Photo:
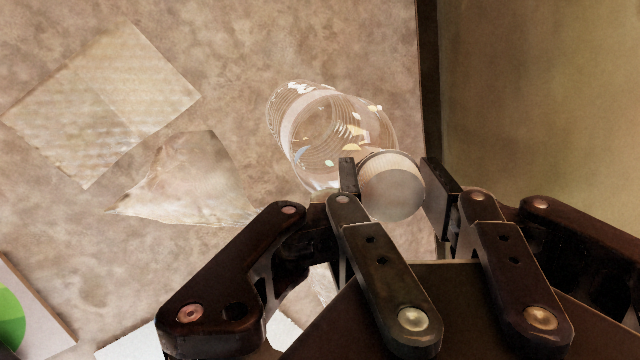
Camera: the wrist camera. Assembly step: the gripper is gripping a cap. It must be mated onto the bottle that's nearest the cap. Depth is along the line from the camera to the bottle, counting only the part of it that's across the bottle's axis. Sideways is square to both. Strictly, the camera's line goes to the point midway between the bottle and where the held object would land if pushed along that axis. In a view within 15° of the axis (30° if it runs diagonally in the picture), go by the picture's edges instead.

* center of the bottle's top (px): (375, 176)
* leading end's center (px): (386, 179)
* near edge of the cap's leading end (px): (363, 159)
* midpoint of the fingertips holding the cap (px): (385, 176)
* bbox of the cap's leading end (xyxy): [353, 148, 420, 207]
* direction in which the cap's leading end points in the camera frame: [0.00, -0.48, 0.88]
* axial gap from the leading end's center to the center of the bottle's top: 7 mm
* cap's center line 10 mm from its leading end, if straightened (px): (396, 186)
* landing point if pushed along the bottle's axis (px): (380, 174)
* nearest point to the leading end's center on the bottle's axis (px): (381, 180)
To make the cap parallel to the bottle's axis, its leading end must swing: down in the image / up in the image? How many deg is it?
16° down
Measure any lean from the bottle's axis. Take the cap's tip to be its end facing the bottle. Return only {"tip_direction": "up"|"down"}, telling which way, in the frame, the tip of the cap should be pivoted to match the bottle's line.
{"tip_direction": "down"}
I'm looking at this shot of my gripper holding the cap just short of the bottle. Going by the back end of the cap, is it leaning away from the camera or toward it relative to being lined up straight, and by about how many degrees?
Toward the camera, 5°
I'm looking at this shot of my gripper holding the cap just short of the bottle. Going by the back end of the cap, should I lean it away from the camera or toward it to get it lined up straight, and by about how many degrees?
Away from the camera, 5°
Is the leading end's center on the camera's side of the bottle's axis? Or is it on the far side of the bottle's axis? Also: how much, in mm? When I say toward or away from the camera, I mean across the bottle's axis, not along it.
2 mm to the far side
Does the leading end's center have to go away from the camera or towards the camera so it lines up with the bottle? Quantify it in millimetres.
2 mm towards
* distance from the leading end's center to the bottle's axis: 3 mm
